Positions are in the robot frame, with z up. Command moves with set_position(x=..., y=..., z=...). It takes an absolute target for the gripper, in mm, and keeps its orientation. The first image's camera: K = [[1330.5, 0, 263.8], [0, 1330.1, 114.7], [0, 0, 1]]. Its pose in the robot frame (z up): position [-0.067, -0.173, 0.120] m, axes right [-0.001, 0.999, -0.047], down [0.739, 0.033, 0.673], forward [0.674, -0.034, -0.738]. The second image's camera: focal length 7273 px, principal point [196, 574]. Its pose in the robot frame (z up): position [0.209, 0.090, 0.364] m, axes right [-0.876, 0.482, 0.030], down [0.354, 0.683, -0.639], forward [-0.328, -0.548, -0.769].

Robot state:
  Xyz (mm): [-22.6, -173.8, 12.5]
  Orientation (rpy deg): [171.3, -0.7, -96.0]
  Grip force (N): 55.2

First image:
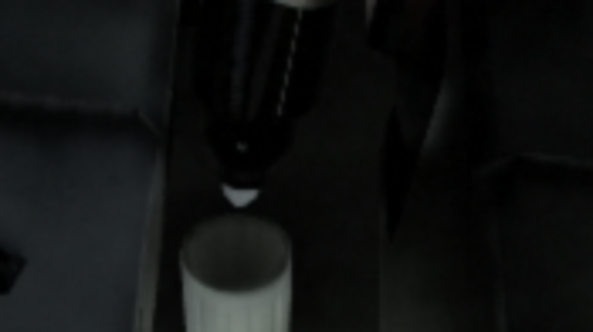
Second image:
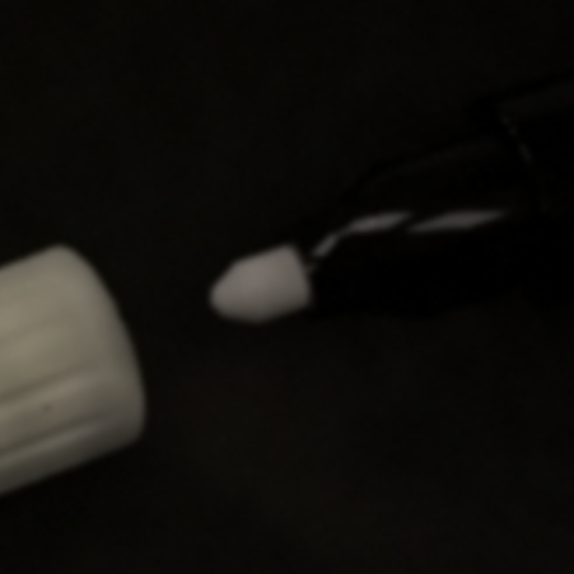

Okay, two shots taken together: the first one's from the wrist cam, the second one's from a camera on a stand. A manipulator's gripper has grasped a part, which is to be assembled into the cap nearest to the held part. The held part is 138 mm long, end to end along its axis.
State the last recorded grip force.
55.2 N
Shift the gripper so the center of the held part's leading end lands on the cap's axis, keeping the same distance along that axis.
set_position(x=-22.6, y=-174.2, z=12.5)
